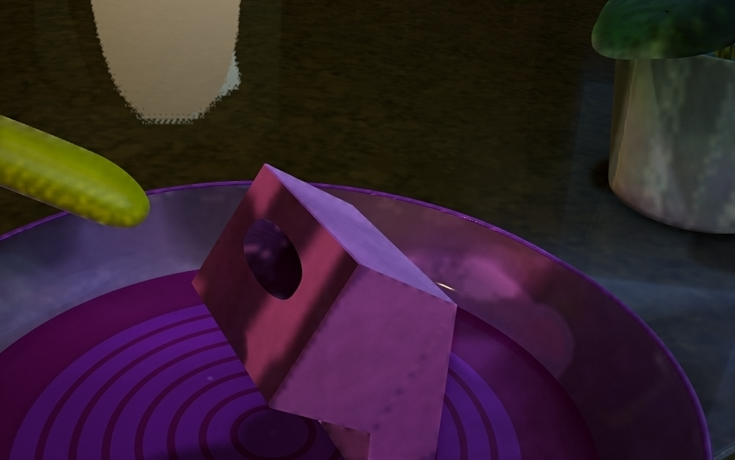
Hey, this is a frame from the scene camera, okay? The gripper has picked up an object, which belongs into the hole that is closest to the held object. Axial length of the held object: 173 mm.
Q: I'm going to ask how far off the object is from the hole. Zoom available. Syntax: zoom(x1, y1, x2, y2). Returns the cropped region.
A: zoom(30, 40, 390, 400)
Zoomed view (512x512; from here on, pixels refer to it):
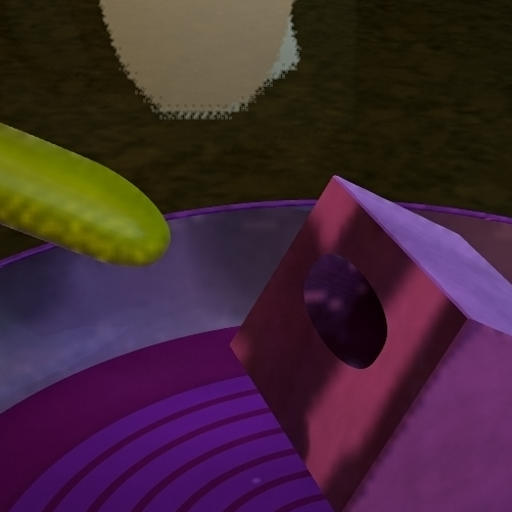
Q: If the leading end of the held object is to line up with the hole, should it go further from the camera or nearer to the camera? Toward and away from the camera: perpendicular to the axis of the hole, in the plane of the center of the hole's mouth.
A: nearer
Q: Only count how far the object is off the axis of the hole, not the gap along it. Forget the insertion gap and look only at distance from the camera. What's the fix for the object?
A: Move it toward the camera.
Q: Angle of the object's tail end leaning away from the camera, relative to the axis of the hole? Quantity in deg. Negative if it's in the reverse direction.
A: -0.5
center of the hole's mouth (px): (343, 309)
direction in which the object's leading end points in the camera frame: [0.70, 0.32, 0.64]
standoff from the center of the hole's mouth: 2.68 cm
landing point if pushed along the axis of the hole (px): (318, 296)
